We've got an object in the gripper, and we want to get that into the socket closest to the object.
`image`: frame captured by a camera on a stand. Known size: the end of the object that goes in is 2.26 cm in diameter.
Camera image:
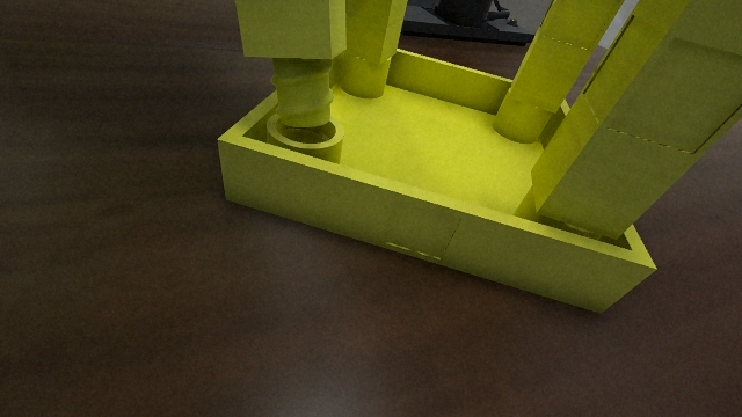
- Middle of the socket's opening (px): (306, 127)
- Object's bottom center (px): (305, 119)
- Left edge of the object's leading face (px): (279, 120)
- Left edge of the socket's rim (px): (275, 123)
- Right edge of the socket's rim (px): (336, 130)
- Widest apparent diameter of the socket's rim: 60 px
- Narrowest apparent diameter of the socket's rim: 30 px
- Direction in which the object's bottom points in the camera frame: [-0.02, 0.85, 0.52]
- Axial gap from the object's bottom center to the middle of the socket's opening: 3.7 mm
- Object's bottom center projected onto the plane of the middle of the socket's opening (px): (305, 127)
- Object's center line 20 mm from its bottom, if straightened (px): (308, 71)
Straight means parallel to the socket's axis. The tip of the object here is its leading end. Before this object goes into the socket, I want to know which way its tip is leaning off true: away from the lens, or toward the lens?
Toward the lens
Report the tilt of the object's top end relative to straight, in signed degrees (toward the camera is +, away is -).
-12°
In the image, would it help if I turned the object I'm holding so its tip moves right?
No
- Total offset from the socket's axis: 0.7 mm
